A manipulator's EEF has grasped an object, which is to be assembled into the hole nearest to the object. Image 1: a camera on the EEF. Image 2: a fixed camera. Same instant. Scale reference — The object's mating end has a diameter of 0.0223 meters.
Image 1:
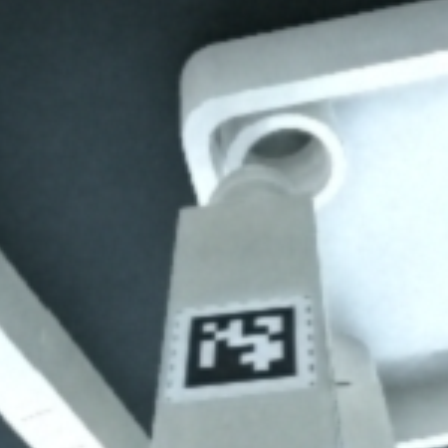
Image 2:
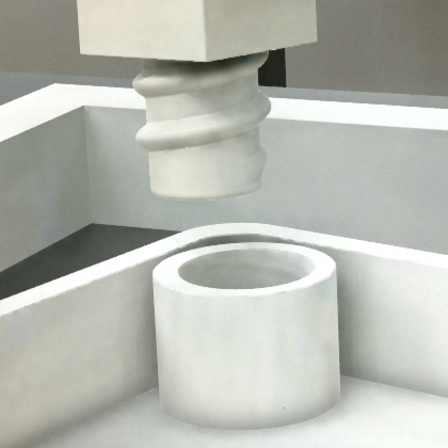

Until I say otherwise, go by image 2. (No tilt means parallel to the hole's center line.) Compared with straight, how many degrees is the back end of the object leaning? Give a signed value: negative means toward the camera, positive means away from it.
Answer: +5°
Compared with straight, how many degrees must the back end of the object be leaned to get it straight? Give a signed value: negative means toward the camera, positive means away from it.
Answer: -5°
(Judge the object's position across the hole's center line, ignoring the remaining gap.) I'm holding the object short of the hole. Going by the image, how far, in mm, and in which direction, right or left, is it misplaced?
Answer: 6.2 mm, left
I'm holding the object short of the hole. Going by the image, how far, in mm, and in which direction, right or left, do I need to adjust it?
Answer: 6.2 mm, right
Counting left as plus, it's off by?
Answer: 6.2 mm
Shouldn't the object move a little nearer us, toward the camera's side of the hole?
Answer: Yes
